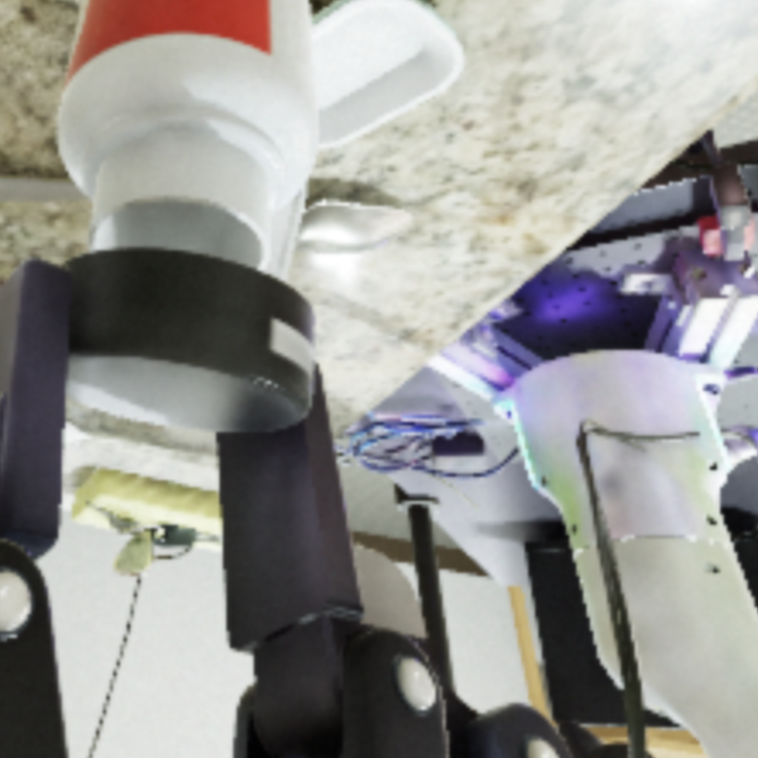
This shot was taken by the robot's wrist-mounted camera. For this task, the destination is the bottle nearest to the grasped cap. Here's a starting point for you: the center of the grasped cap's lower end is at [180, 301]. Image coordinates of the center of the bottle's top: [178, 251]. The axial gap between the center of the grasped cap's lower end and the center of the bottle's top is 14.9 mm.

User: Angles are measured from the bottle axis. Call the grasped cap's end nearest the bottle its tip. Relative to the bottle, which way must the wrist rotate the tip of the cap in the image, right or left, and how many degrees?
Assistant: Left, 4 degrees
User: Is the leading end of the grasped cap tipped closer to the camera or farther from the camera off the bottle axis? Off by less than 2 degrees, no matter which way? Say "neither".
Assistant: Closer
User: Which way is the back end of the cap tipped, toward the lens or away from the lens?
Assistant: Away from the lens
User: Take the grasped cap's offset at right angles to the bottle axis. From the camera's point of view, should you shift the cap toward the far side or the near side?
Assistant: The far side
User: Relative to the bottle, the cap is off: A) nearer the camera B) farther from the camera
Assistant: A
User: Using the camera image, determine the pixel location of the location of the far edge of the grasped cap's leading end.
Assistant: [179, 342]
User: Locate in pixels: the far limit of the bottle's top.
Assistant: [175, 297]
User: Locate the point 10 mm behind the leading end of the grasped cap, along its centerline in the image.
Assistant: [171, 367]
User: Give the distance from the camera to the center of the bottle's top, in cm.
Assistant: 13.9 cm
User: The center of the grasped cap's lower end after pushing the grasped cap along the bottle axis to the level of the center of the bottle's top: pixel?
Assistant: [186, 221]
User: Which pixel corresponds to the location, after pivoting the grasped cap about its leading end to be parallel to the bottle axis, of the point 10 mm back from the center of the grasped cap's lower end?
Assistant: [176, 363]
